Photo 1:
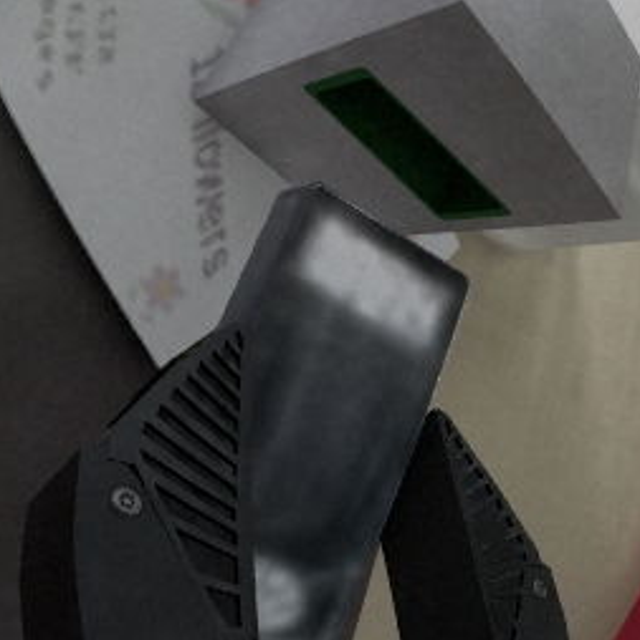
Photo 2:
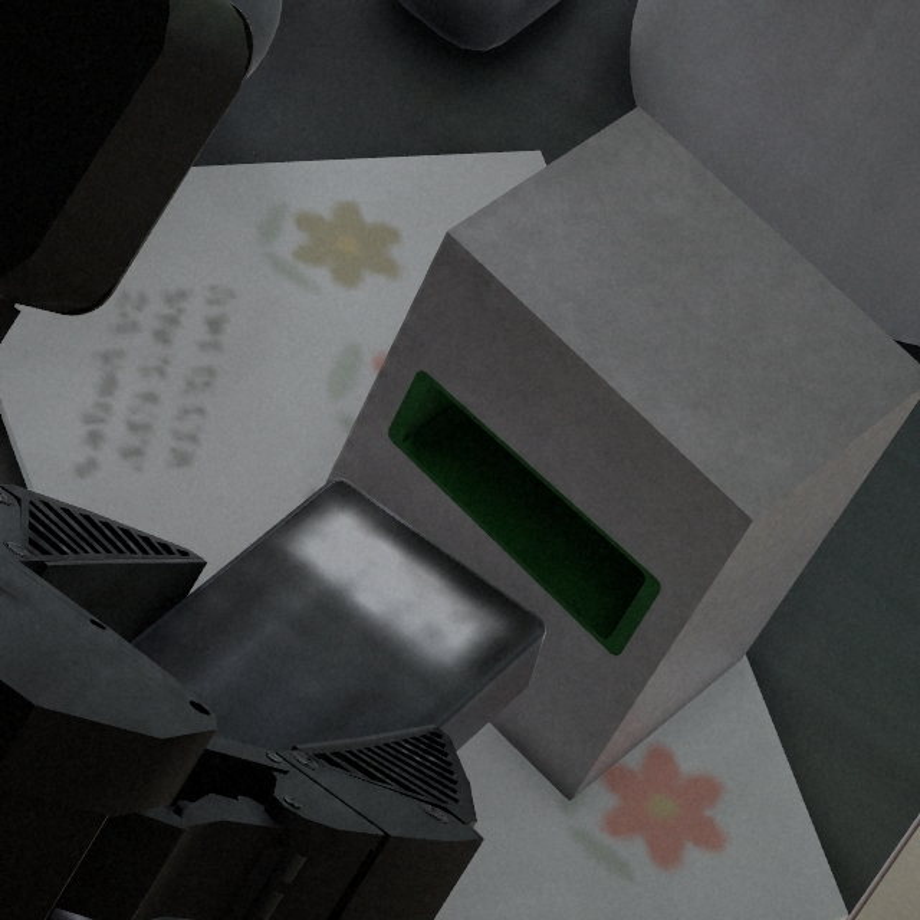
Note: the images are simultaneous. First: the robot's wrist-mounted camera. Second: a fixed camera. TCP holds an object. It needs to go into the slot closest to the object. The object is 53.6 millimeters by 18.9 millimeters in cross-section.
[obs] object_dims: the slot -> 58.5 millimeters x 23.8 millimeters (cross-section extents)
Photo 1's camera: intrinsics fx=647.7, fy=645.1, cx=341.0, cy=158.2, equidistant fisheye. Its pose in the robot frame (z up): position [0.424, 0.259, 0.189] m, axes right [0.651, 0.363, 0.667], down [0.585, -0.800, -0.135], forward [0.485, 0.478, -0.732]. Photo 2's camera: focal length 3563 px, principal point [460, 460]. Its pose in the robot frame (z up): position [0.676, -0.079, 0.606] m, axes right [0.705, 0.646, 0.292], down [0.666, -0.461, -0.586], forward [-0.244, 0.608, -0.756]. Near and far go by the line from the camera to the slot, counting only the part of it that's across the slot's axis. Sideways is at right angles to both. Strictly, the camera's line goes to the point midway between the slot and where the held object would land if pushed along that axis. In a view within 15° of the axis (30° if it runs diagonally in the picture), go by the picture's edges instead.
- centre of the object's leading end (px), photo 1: [381, 233]
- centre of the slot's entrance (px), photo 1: [413, 153]
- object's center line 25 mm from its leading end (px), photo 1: [345, 324]
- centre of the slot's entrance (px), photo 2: [521, 508]
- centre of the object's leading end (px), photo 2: [437, 572]
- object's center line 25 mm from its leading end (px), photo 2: [354, 644]
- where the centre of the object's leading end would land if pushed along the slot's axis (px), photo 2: [521, 510]
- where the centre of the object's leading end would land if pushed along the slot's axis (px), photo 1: [412, 154]

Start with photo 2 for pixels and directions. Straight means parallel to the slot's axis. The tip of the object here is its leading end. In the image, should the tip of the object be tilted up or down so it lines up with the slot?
down

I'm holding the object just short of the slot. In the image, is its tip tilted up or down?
Up

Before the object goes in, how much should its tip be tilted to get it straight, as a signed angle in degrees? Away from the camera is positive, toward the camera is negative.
+2°

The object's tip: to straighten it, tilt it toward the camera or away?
Away, by 2°.

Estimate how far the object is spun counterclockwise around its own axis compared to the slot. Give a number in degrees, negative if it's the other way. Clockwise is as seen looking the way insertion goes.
8

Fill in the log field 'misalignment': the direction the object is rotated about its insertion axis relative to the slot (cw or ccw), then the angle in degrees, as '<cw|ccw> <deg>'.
ccw 8

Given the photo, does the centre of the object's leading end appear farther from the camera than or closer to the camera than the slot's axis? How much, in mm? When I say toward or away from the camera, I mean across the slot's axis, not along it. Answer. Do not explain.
0 mm

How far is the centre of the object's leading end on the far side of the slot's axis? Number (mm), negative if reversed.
0
